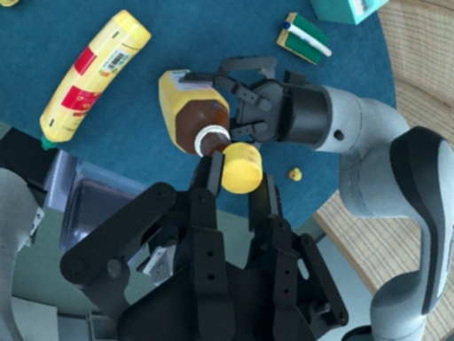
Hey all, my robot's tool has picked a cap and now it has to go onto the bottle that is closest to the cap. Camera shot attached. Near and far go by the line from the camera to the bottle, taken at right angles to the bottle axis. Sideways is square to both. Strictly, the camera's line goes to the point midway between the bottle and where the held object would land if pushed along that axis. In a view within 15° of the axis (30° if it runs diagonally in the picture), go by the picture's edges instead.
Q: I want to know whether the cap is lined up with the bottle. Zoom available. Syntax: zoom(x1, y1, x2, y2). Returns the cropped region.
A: zoom(180, 110, 280, 210)
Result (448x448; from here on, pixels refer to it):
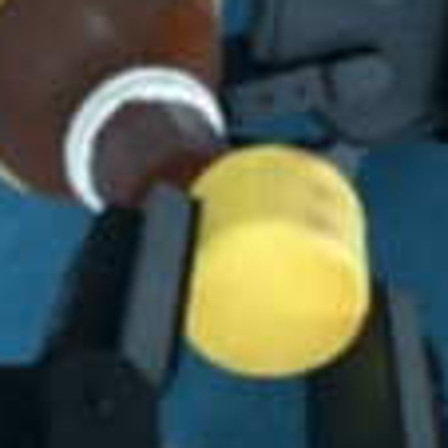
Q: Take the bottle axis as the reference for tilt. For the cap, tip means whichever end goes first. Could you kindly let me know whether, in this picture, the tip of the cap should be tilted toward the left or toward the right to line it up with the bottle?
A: The tip should be tilted toward the left.
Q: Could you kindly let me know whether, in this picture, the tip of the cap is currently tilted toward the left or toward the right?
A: The tip is tilted toward the right.
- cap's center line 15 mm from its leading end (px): [266, 287]
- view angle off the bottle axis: 41°
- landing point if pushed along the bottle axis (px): [238, 184]
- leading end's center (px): [268, 226]
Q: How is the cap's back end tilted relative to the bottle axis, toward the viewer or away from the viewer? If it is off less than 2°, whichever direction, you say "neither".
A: toward
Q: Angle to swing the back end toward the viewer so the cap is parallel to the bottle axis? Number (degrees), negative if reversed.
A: -14
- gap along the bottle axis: 12 mm
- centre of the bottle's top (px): [185, 206]
